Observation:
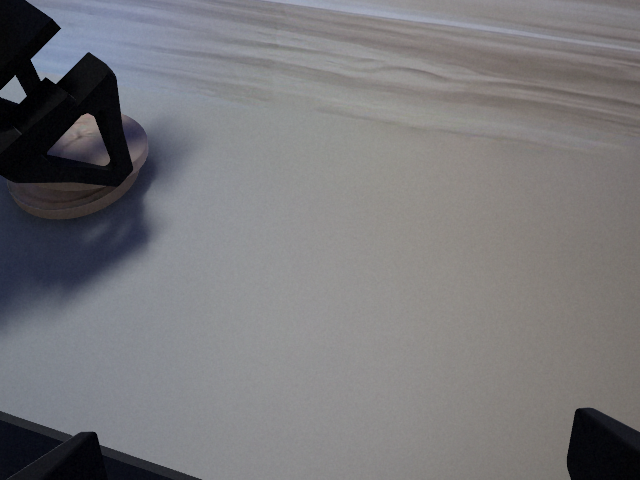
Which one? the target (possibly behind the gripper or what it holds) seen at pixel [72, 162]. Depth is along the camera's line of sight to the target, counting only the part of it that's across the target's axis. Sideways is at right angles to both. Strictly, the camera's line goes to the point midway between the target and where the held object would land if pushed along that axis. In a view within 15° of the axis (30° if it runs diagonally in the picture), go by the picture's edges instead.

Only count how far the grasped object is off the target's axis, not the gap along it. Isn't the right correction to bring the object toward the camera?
No
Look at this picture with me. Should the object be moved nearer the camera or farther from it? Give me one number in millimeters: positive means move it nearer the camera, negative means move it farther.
-5.7 mm
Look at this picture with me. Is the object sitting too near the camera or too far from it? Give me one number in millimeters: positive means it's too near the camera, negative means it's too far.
+5.7 mm
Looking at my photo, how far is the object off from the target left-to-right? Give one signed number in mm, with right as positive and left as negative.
+6.8 mm
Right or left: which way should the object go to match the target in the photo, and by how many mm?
Left, 6.8 mm
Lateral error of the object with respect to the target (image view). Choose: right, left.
Right
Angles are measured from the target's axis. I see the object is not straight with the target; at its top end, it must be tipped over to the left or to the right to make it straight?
It must be tipped to the left.
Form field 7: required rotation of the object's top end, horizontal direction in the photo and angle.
Left, 13°
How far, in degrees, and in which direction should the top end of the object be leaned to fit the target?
13° to the left
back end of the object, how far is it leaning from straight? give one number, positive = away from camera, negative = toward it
+4°
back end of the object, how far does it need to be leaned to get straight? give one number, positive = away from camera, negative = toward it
-4°
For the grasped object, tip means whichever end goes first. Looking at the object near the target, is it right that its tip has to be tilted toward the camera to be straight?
No
